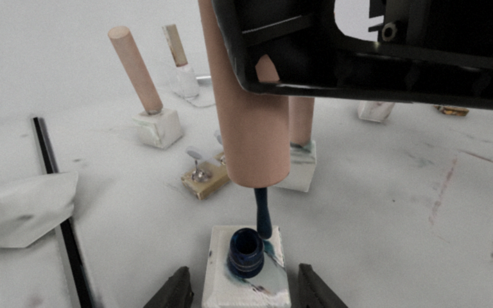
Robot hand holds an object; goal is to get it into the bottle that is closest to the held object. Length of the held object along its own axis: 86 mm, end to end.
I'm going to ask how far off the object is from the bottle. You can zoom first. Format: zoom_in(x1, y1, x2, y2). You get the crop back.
zoom_in(220, 160, 340, 280)
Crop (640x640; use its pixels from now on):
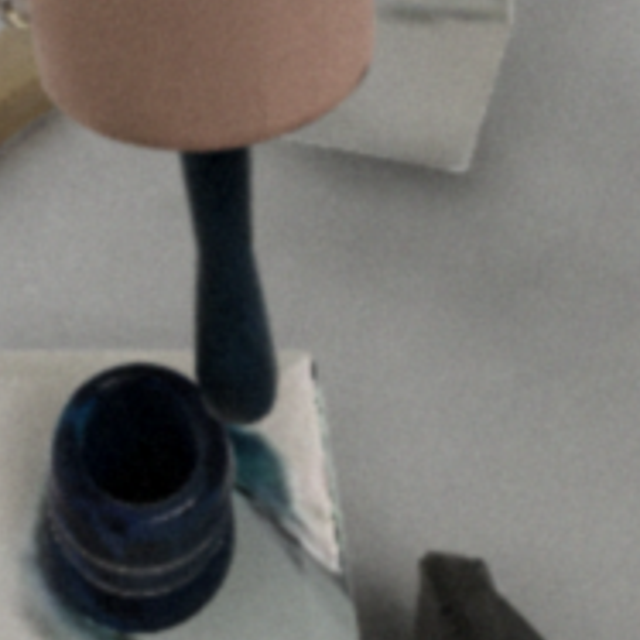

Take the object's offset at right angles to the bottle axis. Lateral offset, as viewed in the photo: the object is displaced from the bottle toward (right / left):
Right

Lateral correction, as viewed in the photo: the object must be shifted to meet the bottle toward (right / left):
Left

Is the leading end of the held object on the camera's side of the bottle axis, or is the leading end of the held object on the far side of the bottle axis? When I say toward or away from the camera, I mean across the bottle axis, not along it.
camera's side

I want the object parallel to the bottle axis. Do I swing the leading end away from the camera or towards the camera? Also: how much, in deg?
9 deg away

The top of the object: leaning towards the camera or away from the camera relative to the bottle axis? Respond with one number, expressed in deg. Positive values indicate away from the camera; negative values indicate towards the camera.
9

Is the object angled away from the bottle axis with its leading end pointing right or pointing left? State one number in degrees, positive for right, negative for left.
8
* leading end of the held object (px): [240, 405]
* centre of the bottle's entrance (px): [139, 438]
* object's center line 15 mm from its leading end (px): [220, 210]
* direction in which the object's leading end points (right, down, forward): [0.11, 0.87, 0.47]

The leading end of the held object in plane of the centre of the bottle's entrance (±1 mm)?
no
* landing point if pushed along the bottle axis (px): [233, 458]
